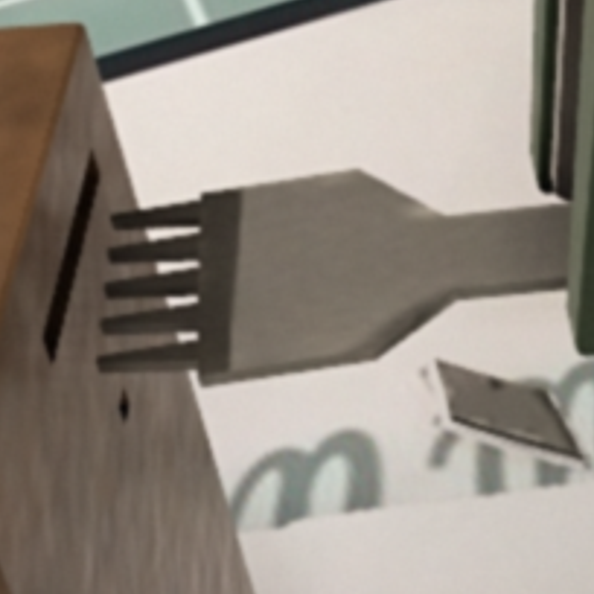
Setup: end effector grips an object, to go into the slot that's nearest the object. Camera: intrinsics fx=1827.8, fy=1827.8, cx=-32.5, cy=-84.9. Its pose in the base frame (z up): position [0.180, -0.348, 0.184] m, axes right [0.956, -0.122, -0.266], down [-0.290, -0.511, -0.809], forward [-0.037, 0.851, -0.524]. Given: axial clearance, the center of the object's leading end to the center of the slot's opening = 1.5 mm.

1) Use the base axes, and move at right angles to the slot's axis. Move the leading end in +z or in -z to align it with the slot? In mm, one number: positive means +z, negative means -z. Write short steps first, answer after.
Move down in the image ≈ -3.2 mm, along [-0.26, -0.67, -0.70]
Move away from the camera ≈ -2.5 mm, along [0.25, 0.65, -0.72]
z: -3.2 × -0.7 + -2.5 × -0.72 = 4.0 mm
Final answer: +4.0
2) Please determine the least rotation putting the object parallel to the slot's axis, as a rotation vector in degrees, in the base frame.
[0, -1, -7]
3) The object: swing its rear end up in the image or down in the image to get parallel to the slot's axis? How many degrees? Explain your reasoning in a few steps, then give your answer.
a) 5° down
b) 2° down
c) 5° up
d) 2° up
Leading end at (101, 291)
30 mm back along its center line: (484, 250)
If it were straight, that would be at (486, 284)
The difference has a component of 34.1 px up in the image
At about 13.48 px/mm, that's 34.1 / 13.48 = 2.5 mm
Its rear end leans asin(2.5 / 30) = 5° that way, so its leading end points down in the image
Final answer: a
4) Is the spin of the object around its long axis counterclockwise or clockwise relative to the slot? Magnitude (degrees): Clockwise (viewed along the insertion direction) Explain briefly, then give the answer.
Across its leading end, its midline runs from (97, 369) to (104, 219)
Matched to the slot, that would run from (96, 366) to (105, 222)
So it's rolled about 3° counterclockwise
Final answer: Counterclockwise, 3°
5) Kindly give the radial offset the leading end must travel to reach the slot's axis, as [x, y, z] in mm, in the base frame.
[0.2, 0.5, 4.0]
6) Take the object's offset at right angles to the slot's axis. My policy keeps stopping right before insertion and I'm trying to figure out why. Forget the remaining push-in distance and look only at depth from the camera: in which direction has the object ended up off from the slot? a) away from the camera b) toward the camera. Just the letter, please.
a
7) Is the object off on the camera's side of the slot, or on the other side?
the other side
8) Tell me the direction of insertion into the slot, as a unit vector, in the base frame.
[-0.93, 0.36, 0.00]
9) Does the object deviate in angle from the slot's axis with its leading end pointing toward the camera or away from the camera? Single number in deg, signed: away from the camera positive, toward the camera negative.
-6
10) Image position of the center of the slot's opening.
(72, 251)
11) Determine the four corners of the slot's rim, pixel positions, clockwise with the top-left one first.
(91, 146), (100, 175), (52, 368), (41, 338)
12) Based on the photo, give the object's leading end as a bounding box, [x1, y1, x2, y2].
[96, 214, 106, 374]
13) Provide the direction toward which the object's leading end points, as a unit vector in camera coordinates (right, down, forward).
[-0.96, 0.15, 0.23]
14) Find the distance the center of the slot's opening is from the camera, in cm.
14.9 cm
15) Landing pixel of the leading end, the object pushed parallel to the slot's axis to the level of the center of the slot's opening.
(83, 292)
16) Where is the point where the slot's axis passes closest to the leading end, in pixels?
(91, 251)
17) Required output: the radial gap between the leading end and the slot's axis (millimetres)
4.0 mm
